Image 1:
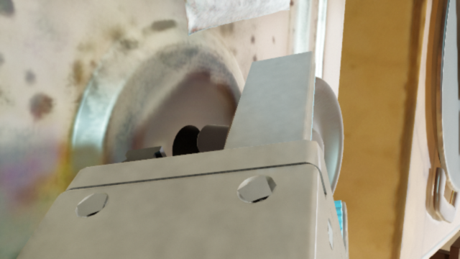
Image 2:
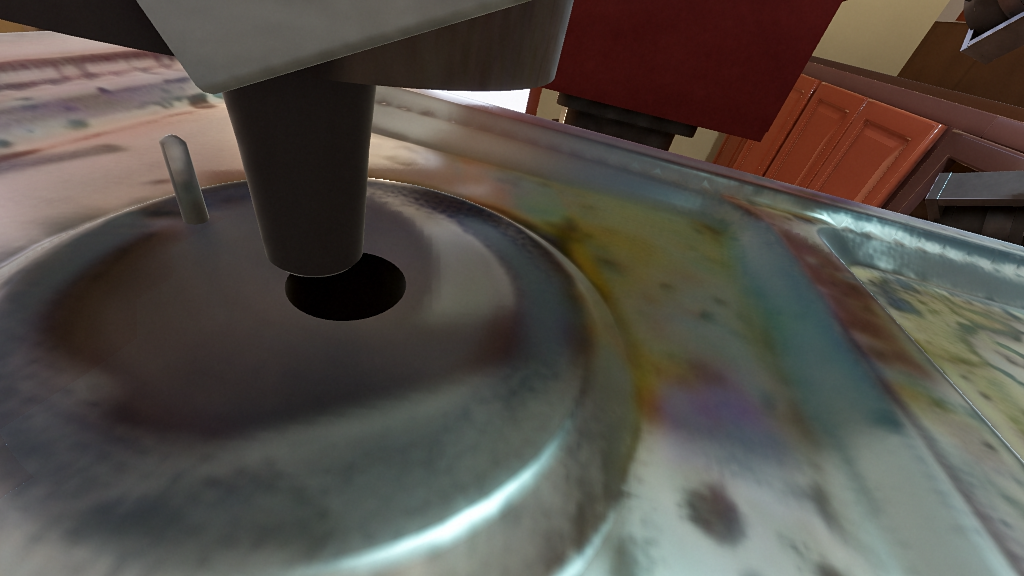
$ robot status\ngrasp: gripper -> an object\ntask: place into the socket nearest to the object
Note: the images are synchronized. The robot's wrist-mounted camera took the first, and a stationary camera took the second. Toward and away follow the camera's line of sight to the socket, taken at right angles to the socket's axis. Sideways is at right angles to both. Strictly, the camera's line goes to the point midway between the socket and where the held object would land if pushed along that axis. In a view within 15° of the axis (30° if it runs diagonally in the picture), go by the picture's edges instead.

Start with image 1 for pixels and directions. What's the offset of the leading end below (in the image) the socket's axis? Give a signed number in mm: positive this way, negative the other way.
-5

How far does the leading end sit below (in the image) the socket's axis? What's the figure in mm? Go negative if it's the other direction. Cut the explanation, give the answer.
-5

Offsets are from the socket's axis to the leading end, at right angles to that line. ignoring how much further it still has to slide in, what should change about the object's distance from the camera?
make it closer

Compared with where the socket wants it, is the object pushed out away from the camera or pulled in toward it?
Pushed out
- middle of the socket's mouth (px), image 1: [188, 147]
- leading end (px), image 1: [206, 140]
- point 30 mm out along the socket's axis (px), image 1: [240, 157]
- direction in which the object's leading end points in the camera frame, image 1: [-0.79, -0.12, 0.60]
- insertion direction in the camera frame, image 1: [-0.80, -0.11, 0.60]
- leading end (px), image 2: [316, 253]
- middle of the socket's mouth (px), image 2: [348, 282]
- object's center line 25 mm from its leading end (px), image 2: [303, 97]
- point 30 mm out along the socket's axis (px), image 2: [340, 121]
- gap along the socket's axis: 8 mm
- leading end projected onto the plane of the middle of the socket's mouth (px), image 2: [320, 291]
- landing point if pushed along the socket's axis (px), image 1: [192, 138]

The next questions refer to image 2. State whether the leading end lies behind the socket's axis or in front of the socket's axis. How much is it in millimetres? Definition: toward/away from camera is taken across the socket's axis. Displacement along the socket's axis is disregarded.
in front, 2 mm

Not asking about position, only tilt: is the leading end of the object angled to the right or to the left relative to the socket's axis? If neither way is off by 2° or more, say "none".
none
